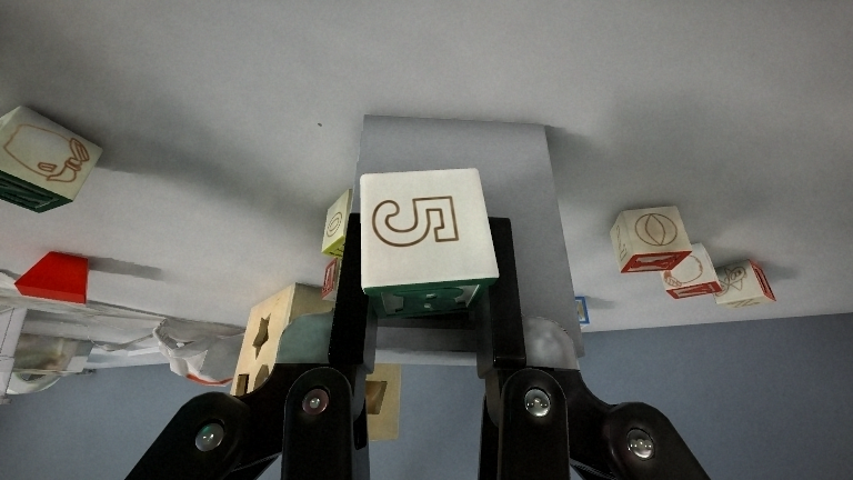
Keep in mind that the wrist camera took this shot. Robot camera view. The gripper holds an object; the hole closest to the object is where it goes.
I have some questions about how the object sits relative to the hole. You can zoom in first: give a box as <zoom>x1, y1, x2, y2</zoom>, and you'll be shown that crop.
<zoom>290, 180, 500, 390</zoom>
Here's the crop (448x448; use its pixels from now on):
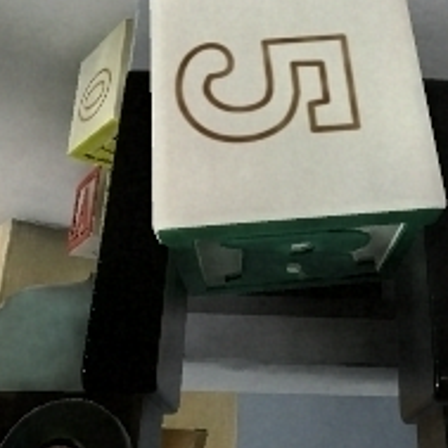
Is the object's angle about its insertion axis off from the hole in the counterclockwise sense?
Yes.
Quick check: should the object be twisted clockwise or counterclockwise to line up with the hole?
clockwise
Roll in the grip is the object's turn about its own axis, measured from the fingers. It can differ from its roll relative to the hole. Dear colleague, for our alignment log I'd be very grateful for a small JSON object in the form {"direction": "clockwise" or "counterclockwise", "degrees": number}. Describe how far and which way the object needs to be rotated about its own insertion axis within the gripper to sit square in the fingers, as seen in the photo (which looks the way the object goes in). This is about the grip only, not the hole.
{"direction": "clockwise", "degrees": 7}
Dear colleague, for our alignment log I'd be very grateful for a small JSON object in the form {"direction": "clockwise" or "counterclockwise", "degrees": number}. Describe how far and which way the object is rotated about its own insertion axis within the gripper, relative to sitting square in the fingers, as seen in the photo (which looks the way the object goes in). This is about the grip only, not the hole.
{"direction": "counterclockwise", "degrees": 7}
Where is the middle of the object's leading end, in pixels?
(282, 188)
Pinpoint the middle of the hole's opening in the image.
(293, 196)
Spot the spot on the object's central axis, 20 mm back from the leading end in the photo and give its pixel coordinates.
(285, 129)
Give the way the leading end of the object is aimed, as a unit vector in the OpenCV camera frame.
[-0.03, 0.44, 0.90]
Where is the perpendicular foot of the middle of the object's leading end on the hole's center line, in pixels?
(295, 183)
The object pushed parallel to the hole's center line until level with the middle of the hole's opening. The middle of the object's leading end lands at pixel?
(280, 201)
